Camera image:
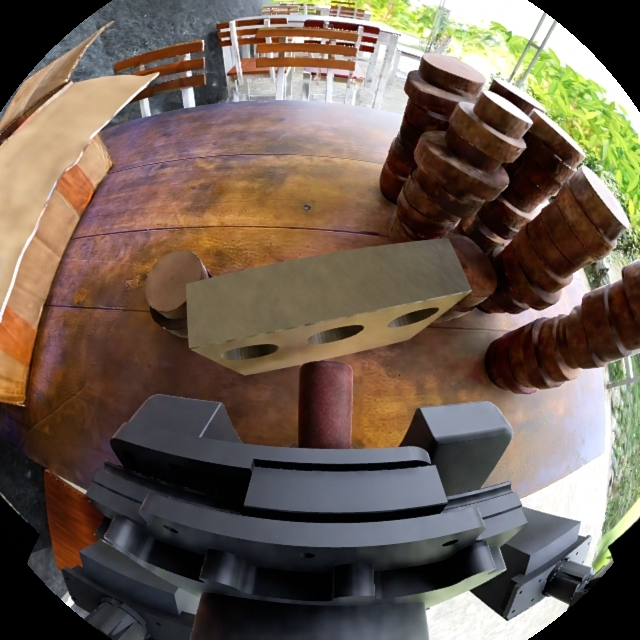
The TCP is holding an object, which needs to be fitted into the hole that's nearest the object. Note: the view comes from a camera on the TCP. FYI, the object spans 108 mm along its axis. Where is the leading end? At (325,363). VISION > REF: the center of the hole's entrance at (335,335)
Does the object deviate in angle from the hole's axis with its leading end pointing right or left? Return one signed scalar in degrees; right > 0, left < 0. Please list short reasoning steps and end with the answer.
Leading end at (325,363)
30 mm back along its center line: (324,413)
If it were straight, that would be at (337,411)
The difference has a component of 12.2 px left
At about 1.7 px/mm, that's 12.2 / 1.7 = 7.2 mm
Its rear end leans asin(7.2 / 30) = 14° that way, so its leading end points right
Answer: 14
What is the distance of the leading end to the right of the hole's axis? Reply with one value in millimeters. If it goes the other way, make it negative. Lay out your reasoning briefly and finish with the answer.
Leading end at (325,363), hole at (335,335)
Gap along the axis ≈ 13.9 mm
Pushed straight in, it lands at (320,341)
Its miss has a component of 15.7 px left
Scale that way ≈ 1.66 px/mm
Offset = 15.7 / 1.66 = 9.5 mm
Answer: -9.5
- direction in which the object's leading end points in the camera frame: [0.02, -0.95, 0.31]
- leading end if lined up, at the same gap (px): (341,358)
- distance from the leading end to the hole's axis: 12.0 mm
